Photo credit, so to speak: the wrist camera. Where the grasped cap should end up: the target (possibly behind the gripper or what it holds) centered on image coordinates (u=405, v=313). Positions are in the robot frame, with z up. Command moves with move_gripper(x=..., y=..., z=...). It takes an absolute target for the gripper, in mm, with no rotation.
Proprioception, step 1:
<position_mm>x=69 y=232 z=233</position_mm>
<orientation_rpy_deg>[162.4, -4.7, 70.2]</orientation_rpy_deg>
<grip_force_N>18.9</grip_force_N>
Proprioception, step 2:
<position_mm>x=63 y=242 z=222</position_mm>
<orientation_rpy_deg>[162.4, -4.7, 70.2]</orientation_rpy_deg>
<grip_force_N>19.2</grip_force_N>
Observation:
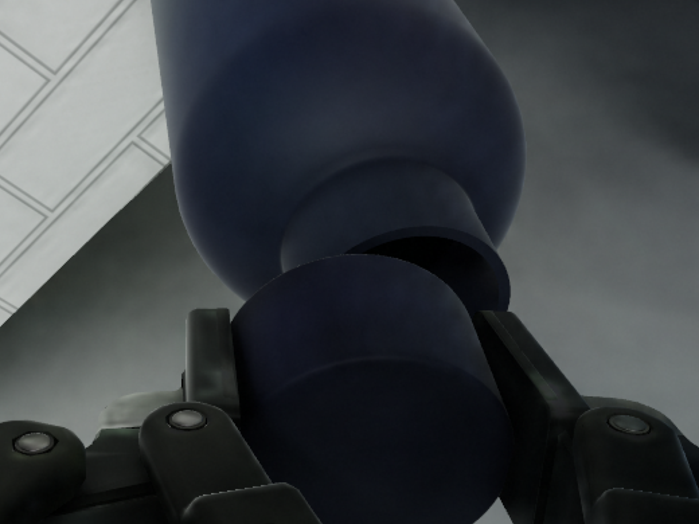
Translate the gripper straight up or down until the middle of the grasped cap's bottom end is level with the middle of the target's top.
move_gripper(x=63, y=242, z=215)
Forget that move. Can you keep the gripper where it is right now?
move_gripper(x=63, y=242, z=222)
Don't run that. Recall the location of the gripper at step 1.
x=69 y=232 z=233
